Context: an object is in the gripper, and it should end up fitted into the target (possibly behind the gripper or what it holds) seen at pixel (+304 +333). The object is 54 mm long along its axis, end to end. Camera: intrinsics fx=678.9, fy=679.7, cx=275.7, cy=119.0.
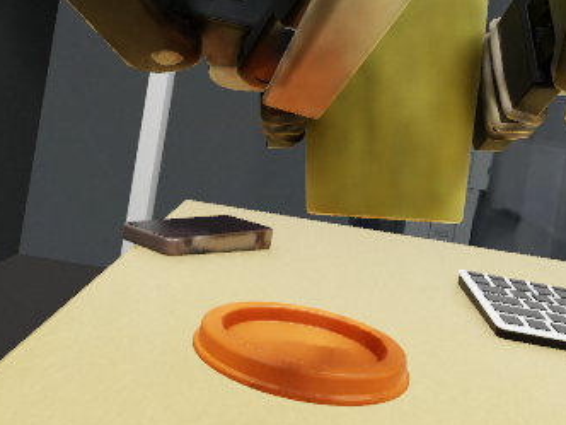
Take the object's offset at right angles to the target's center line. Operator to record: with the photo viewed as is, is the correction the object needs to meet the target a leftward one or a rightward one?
Leftward
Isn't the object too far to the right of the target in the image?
Yes
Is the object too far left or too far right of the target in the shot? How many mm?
Right, 14 mm
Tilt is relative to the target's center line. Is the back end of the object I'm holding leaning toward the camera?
No.
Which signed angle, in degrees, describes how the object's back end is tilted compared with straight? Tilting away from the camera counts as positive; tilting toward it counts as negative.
+8°
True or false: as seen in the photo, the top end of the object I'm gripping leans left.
True
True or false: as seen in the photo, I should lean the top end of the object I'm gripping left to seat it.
False
